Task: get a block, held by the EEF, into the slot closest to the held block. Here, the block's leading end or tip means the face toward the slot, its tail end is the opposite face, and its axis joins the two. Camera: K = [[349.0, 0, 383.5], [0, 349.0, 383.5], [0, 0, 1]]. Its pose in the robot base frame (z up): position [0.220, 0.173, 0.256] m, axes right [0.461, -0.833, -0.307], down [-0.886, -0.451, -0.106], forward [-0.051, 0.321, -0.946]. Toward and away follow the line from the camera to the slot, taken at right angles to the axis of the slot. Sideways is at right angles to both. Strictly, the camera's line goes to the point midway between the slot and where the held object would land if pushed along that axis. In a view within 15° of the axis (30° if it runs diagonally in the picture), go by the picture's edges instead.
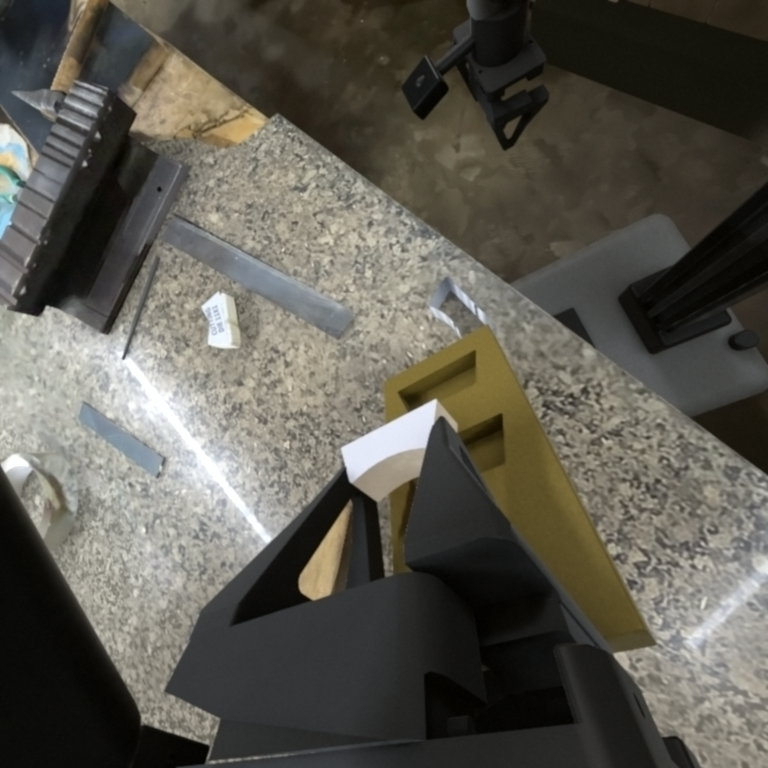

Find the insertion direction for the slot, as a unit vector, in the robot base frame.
[-0.31, -0.58, -0.75]
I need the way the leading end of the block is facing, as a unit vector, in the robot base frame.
[-0.30, -0.58, -0.76]
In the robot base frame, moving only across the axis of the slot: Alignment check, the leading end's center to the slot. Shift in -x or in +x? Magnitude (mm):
+x, 15 mm
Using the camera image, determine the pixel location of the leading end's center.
x=411, y=465
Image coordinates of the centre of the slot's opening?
x=455, y=457
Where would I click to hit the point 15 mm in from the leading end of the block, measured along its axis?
x=391, y=447
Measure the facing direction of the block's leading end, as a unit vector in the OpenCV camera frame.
[0.58, 0.61, 0.54]
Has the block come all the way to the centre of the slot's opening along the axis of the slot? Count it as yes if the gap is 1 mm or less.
No
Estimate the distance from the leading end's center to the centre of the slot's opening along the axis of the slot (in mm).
15 mm
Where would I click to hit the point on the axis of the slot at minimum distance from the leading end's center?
x=438, y=439
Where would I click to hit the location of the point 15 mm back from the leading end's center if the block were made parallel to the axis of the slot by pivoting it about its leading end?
x=391, y=447
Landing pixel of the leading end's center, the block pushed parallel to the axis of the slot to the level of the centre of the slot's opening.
x=429, y=482
